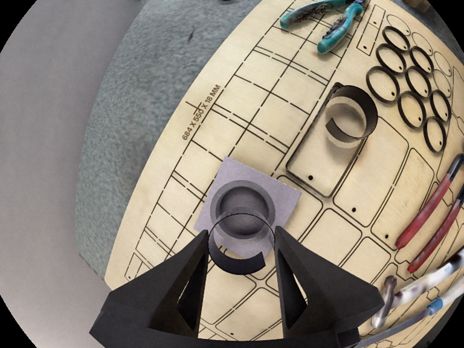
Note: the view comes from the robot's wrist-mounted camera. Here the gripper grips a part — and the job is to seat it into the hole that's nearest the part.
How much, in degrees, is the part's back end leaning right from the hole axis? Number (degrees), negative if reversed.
13
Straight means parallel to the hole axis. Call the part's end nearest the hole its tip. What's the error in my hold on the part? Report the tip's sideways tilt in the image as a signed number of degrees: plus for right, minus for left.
-13°
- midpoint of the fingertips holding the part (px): (241, 235)
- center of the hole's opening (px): (241, 213)
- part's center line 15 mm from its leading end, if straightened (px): (236, 241)
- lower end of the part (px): (241, 234)
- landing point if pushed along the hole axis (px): (246, 227)
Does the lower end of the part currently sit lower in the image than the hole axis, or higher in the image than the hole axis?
lower
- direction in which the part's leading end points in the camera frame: [0.05, 0.01, 1.00]
